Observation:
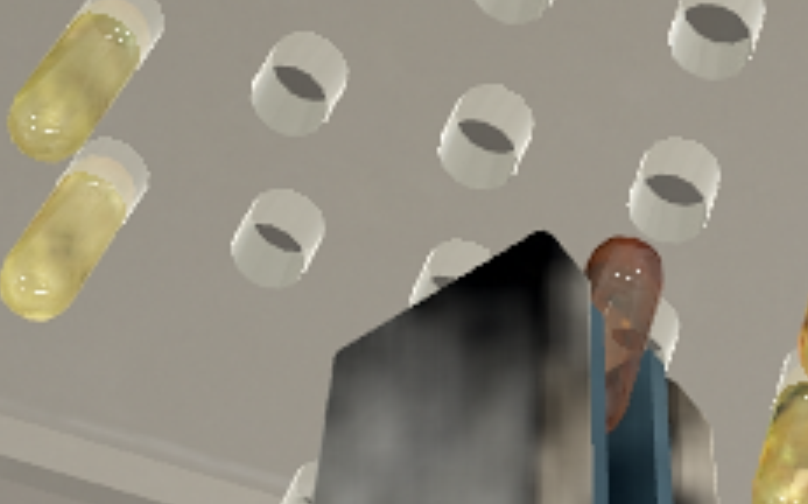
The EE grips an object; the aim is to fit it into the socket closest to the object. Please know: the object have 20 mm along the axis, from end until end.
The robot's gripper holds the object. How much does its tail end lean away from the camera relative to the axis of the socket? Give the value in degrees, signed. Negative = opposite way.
8.7

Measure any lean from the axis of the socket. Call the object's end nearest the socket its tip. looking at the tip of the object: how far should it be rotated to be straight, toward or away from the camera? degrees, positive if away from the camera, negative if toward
+8.7°

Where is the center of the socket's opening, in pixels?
(667,208)

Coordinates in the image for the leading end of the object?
(632,248)

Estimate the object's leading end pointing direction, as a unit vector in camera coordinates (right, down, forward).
[0.22, -0.72, 0.66]

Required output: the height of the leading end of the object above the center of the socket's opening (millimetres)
7 mm

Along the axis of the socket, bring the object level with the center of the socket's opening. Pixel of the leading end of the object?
(649,201)

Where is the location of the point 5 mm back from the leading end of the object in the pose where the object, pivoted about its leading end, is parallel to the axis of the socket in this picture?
(619,285)

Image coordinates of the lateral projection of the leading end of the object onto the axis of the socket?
(651,255)
